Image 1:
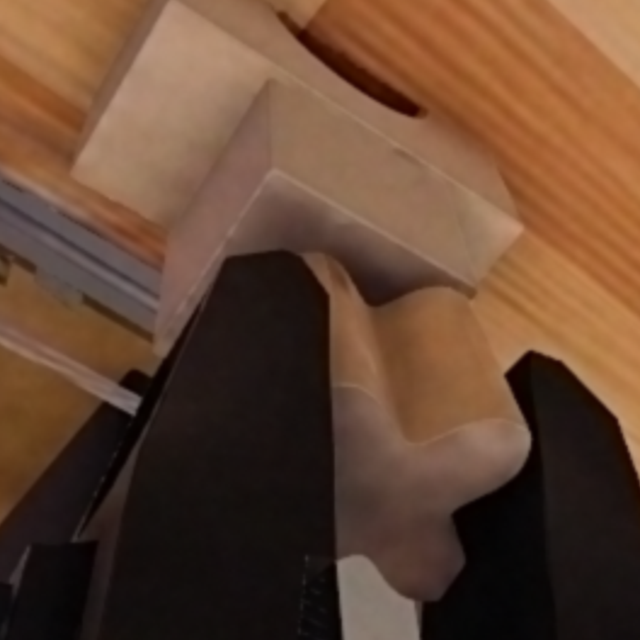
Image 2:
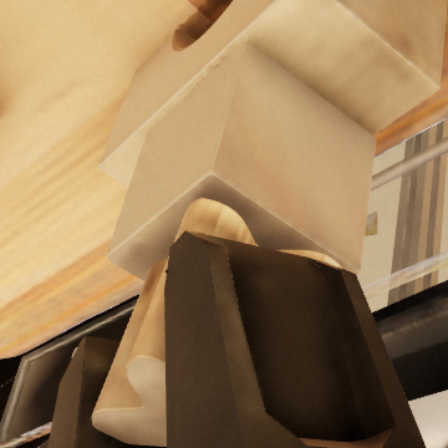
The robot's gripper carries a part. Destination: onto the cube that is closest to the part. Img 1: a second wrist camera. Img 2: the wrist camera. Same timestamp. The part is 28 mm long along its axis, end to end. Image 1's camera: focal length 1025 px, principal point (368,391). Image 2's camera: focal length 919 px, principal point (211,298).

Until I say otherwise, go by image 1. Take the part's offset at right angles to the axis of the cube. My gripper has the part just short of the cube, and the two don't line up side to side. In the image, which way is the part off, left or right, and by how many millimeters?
Right, 4 mm

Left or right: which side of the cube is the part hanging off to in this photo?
right

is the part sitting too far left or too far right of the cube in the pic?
too far right

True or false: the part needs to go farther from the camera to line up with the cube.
False

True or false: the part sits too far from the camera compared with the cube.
True

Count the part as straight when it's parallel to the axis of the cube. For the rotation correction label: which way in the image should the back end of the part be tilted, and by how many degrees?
Left, 3.0°

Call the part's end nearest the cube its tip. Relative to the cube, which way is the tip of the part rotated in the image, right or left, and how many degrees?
Left, 3.0 degrees

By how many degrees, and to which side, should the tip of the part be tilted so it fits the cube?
3.0° to the right

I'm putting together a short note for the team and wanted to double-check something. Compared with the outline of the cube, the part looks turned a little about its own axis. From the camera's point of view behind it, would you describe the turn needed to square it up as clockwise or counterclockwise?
Clockwise

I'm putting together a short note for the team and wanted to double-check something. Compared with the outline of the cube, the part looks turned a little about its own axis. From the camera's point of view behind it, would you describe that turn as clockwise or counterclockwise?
Counterclockwise

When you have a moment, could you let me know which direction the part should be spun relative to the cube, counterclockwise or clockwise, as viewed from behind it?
Clockwise

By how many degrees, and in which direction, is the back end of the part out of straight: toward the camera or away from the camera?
3.1°, toward the camera

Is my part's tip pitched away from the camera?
Yes.
